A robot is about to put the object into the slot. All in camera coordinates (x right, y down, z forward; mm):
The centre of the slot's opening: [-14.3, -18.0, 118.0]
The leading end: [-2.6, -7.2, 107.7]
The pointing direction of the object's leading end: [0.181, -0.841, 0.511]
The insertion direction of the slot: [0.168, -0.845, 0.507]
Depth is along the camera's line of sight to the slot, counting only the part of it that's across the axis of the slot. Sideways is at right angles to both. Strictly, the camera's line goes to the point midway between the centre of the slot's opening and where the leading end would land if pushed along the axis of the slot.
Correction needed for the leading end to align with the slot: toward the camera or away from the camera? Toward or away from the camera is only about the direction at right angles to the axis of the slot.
away
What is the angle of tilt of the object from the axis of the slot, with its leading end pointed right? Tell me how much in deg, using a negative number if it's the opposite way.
1
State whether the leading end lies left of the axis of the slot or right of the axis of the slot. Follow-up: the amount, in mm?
right, 13.0 mm
